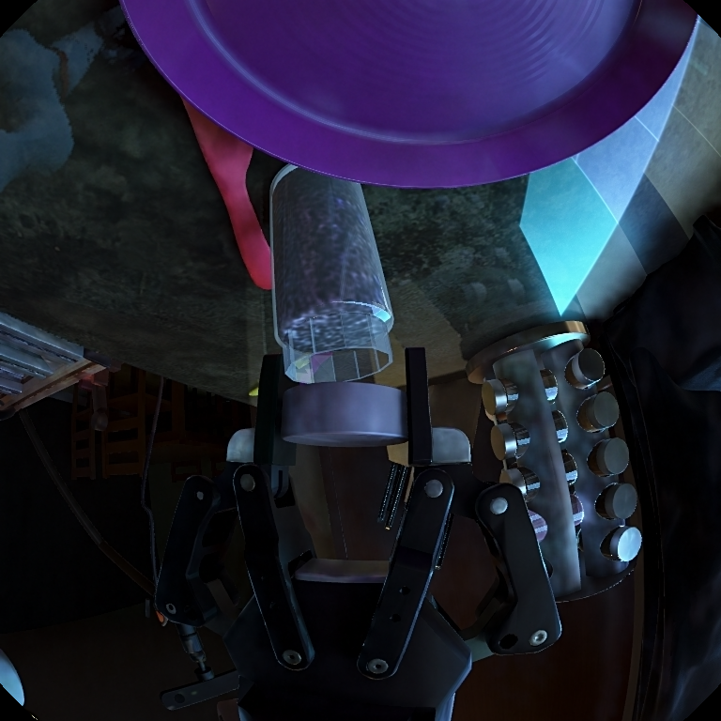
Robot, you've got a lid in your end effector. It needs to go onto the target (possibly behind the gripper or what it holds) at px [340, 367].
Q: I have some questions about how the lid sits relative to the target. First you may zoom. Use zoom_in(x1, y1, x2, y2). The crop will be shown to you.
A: zoom_in(250, 320, 440, 510)
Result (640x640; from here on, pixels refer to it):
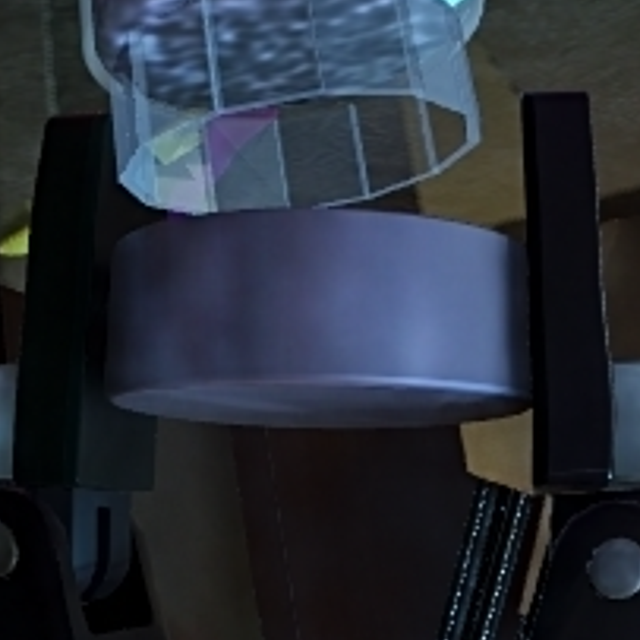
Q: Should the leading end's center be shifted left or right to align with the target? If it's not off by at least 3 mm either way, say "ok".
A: ok
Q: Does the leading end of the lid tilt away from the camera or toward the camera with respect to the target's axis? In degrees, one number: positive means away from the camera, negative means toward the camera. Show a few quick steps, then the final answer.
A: If it were straight, the lid would be seen about 77° from end-on
It's seen about 77° from end-on
Its rear end leans 77 - 77 = 0°
Answer: 0
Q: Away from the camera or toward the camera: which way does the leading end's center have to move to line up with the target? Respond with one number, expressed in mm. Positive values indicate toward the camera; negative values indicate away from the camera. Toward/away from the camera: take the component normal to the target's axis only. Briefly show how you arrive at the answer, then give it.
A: Leading end at [323, 264], target at [303, 161]
Gap along the axis ≈ 9.6 mm
Pushed straight on, it lands at [309, 175]
Its miss has a component of 14.9 px away from the camera
Scale that way ≈ 3.03 px/mm
Offset = 14.9 / 3.03 = 4.9 mm
Answer: 4.9
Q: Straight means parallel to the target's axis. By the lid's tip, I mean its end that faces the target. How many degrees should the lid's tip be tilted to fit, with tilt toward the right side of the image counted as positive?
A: -10°
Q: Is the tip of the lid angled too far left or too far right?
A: Too far right
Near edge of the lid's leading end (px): [314, 205]
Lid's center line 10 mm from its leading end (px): [321, 361]
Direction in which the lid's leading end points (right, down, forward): [0.01, -0.94, 0.34]
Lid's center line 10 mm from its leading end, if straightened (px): [338, 360]
